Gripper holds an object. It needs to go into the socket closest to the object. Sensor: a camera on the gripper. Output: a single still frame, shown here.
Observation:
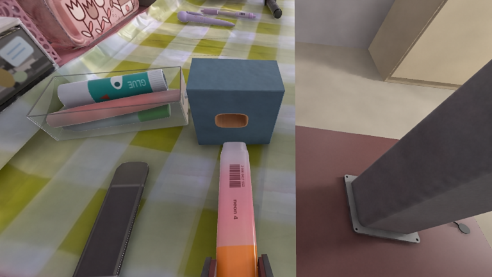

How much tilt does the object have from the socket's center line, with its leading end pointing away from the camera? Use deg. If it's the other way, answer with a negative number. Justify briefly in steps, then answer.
If it were straight, the object would be seen about 55° from end-on
It's seen about 51° from end-on
Its rear end leans 55 - 51 = 4° nearer to the camera, so its leading end points further from the camera
Final answer: +4
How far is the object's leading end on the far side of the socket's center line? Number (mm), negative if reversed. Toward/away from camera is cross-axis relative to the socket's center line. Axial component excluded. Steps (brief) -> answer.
Leading end at [234, 145], socket at [231, 120]
Gap along the axis ≈ 28.7 mm
Pushed straight in, it lands at [233, 122]
Its miss has a component of 1.8 px further from the camera
Scale that way ≈ 0.65 px/mm
Offset = 1.8 / 0.65 = 2.8 mm
Final answer: +2.8
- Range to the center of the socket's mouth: 19.5 cm
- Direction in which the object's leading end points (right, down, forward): [-0.06, -0.76, 0.65]
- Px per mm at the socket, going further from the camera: 0.7
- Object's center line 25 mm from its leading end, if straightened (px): [235, 168]
